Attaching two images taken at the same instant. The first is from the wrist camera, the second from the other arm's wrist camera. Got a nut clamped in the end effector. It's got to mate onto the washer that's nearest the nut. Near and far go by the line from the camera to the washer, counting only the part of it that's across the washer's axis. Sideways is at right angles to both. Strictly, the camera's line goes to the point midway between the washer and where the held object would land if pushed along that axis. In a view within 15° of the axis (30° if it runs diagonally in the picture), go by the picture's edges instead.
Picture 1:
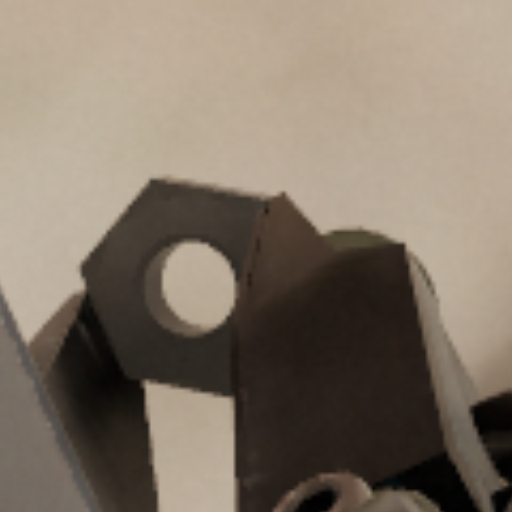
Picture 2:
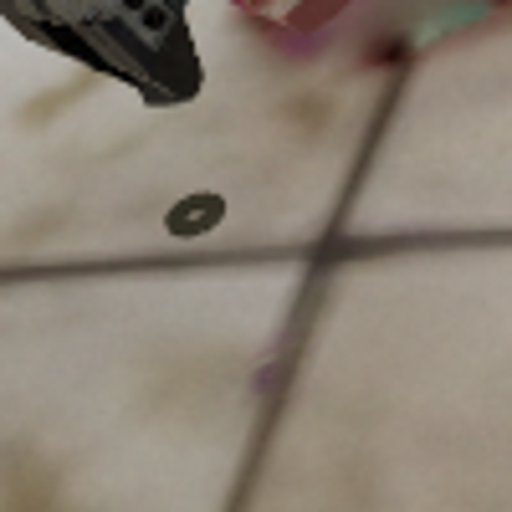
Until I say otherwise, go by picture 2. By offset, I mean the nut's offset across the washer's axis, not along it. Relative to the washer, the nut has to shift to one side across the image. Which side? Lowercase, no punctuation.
left

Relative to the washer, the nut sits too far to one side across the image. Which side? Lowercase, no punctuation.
right

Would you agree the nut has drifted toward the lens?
No

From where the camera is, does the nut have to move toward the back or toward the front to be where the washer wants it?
front
